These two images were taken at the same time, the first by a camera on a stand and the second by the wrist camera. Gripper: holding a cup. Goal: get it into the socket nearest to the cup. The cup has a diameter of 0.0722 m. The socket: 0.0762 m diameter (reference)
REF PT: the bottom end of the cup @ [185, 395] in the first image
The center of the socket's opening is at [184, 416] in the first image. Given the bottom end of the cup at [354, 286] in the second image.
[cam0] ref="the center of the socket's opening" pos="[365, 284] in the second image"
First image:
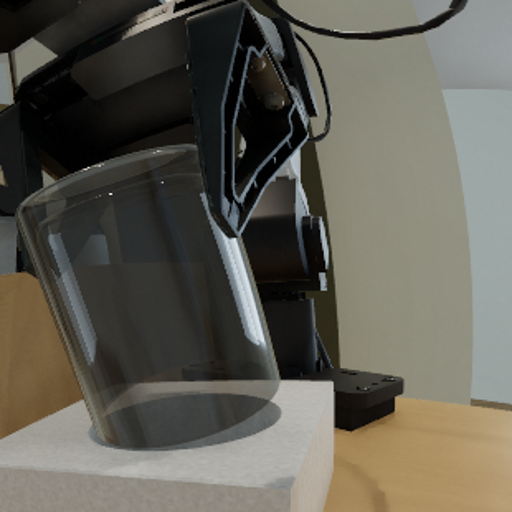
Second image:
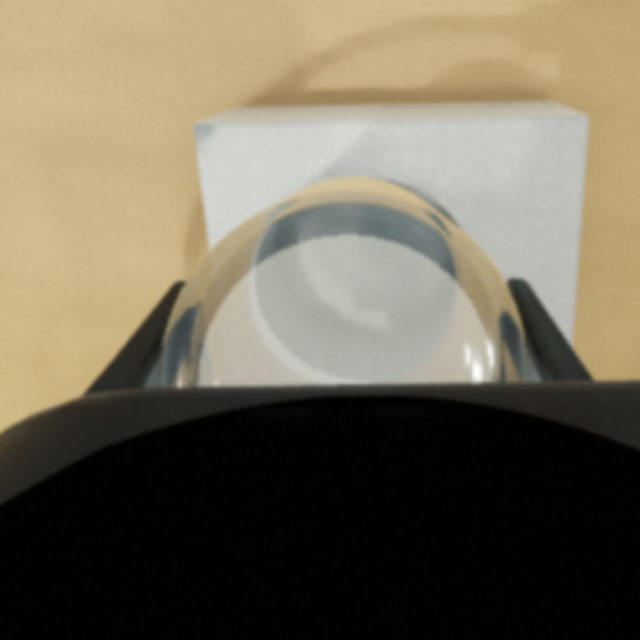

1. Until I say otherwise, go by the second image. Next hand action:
Swing the cup's back end 13.8° away from the viewer, pivoting on its leading end. Shift the cup 3.8 mm to the right and 2.9 mm away from the viewer. Then slide it straight in.
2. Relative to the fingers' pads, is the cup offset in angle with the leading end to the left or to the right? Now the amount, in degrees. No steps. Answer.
Left, 0.6°
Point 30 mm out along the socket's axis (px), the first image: [174, 341]
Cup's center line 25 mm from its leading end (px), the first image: [165, 334]
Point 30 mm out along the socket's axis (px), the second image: [359, 326]
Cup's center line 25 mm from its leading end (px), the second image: [353, 303]
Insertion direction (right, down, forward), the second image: [-0.02, -0.29, 0.96]
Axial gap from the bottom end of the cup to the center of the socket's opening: 9.4 mm
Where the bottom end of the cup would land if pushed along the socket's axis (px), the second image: [356, 275]
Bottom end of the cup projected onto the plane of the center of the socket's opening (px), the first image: [187, 419]
